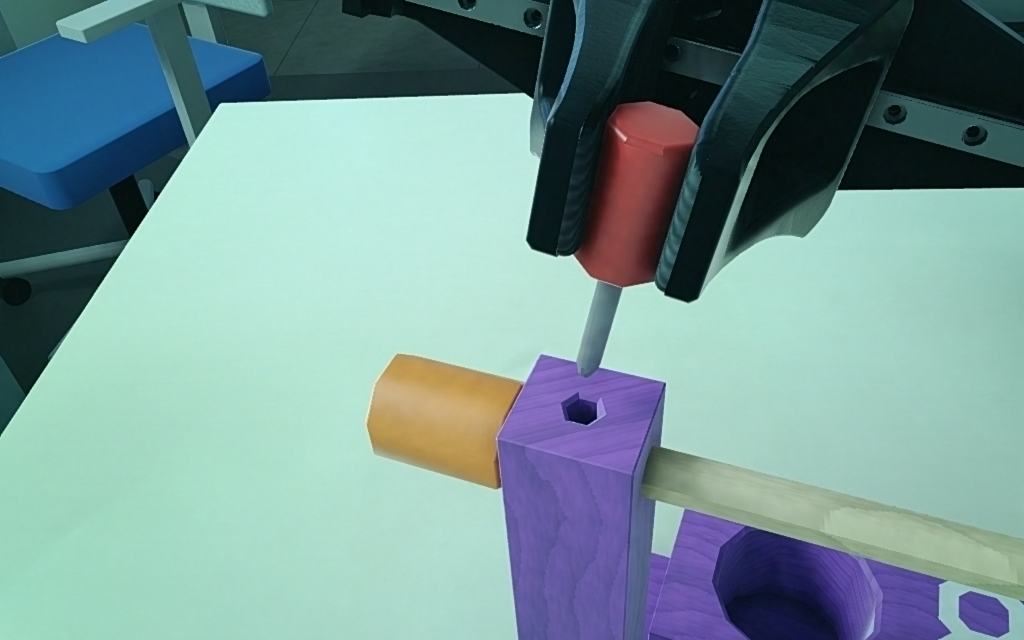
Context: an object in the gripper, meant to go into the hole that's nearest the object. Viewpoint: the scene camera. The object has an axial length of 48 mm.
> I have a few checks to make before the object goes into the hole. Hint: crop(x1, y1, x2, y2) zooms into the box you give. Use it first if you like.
crop(470, 200, 740, 470)
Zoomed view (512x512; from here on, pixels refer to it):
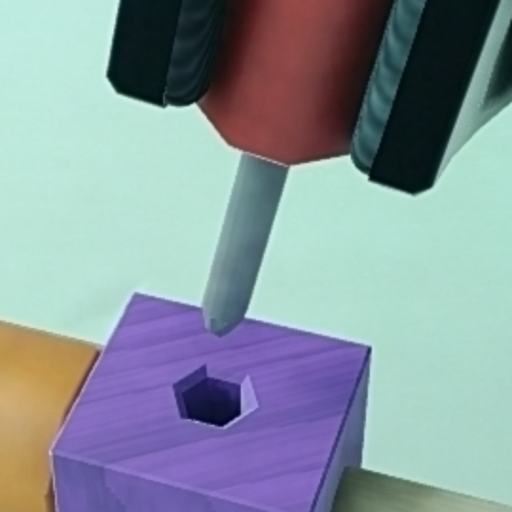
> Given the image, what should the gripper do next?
Tilt the object's top 11.5 degrees left, pivoting on its bottom. Move the object 3 mm closer to the camera. Then guide it straight in.
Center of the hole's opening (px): (214, 396)
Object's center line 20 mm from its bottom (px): (266, 158)
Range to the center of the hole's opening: 14.8 cm
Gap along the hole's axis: 6 mm
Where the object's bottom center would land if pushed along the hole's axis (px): (218, 376)
